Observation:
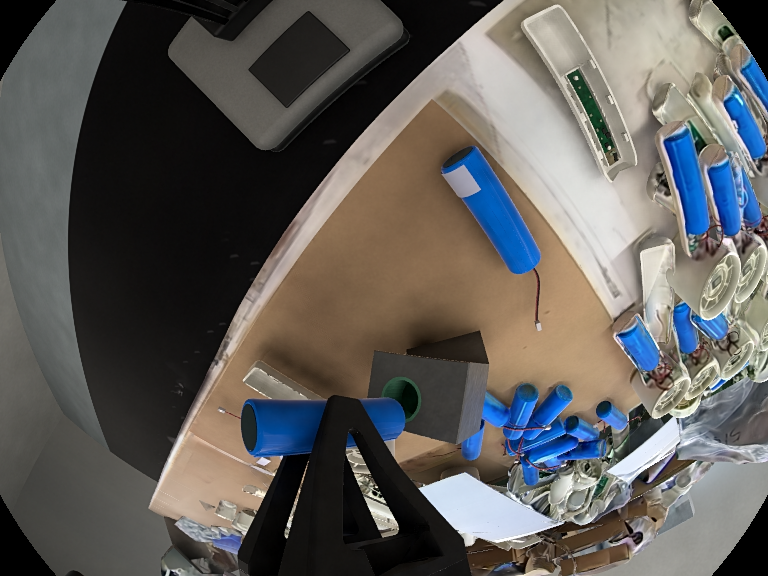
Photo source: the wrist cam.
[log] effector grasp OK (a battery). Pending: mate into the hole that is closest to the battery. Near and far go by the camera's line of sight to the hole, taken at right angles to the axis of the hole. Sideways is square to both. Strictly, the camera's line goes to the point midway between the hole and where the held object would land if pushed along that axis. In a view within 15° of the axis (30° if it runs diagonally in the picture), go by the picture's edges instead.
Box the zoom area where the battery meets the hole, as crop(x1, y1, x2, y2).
crop(200, 270, 500, 570)
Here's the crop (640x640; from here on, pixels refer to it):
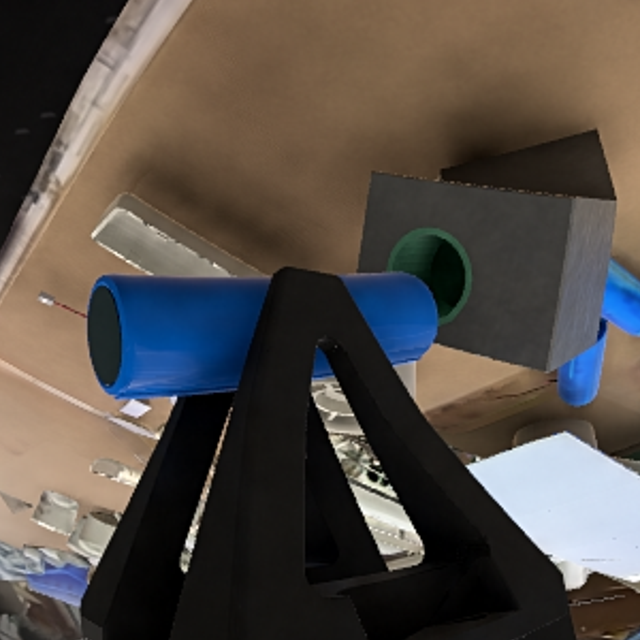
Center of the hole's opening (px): (427, 277)
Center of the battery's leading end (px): (406, 317)
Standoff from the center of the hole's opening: 21 mm
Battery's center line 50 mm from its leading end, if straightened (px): (253, 341)
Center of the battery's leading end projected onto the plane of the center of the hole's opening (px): (448, 308)
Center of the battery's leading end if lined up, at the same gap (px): (384, 281)

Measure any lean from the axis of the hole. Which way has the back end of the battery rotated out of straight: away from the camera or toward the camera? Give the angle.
Away from the camera, 11°

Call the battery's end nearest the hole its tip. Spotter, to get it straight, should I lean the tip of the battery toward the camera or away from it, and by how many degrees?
Away from the camera, 11°

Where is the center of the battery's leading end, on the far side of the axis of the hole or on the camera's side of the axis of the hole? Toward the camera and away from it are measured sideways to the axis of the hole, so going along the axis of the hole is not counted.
Camera's side

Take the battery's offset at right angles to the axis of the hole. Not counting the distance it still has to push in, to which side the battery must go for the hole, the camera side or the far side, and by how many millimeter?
To the far side, 5 mm.
